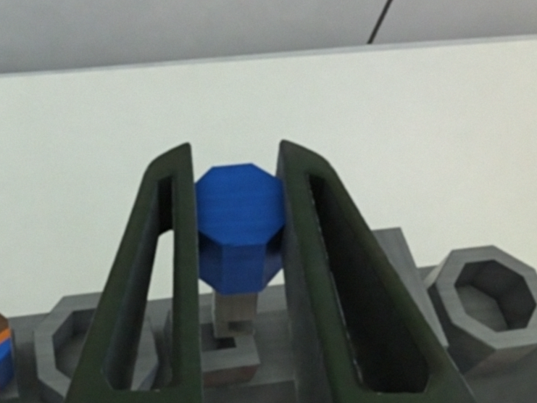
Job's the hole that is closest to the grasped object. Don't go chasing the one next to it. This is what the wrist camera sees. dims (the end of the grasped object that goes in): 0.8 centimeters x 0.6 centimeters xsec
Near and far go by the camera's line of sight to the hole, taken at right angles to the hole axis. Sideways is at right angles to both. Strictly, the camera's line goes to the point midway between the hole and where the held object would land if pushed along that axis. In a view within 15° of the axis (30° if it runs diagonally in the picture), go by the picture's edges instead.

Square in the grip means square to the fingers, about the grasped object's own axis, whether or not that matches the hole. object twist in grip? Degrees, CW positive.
-4.0°
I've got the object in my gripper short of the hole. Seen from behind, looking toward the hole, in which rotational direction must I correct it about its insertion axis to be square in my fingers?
Clockwise
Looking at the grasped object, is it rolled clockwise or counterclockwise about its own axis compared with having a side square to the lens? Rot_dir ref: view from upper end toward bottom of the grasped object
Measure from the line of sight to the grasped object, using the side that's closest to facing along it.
counterclockwise
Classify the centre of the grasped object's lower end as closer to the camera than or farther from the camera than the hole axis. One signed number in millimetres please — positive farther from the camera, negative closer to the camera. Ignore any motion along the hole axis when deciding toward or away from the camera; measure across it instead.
-2.3
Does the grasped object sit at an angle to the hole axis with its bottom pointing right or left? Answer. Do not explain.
right
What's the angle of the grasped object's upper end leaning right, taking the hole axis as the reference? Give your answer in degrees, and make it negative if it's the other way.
-10.2
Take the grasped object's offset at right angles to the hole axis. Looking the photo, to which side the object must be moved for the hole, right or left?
Left
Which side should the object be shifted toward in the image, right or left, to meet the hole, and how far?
Left, 2.5 mm
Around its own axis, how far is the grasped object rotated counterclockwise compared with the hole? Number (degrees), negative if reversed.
-7.1
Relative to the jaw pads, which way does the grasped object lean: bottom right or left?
right
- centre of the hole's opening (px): (214, 336)
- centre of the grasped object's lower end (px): (232, 324)
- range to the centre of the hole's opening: 16.9 cm
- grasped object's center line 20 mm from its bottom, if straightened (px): (253, 280)
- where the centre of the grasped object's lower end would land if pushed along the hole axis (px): (220, 349)
